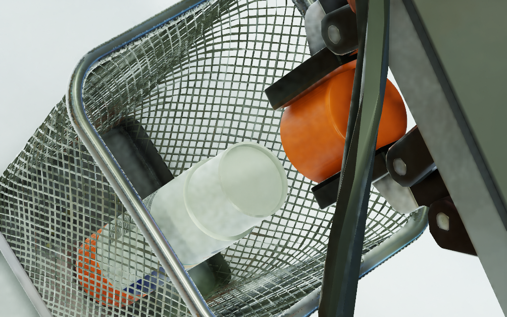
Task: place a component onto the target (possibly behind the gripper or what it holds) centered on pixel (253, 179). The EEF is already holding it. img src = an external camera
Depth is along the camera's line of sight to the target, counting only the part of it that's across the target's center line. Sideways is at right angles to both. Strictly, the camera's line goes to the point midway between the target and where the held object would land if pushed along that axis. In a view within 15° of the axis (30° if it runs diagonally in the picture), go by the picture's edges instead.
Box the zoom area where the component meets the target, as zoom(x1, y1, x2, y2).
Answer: zoom(170, 60, 400, 290)
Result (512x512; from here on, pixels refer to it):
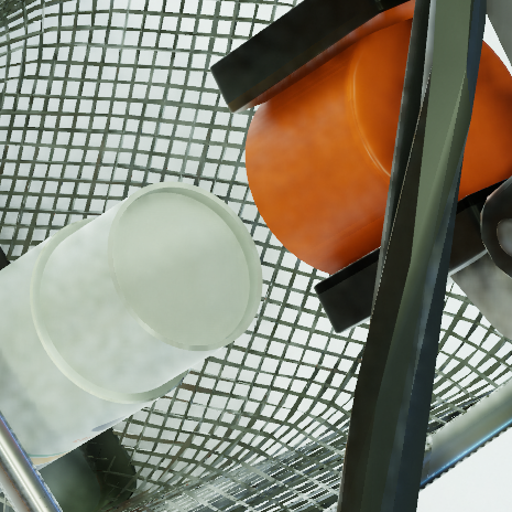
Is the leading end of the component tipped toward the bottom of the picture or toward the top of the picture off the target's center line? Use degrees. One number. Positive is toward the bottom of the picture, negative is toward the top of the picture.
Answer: 0
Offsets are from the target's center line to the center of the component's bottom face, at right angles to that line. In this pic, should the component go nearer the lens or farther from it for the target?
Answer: Nearer
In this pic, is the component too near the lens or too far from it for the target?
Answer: Too far
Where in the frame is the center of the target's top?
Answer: (185, 265)
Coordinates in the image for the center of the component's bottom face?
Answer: (335, 177)
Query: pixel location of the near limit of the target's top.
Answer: (123, 305)
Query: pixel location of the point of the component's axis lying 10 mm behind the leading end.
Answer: (376, 151)
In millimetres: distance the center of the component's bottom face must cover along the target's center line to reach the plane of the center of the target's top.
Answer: 31 mm
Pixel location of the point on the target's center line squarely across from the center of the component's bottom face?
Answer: (306, 189)
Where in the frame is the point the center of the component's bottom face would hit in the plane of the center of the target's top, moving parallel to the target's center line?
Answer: (214, 254)
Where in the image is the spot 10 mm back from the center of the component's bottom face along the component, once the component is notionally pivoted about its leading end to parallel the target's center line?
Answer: (376, 151)
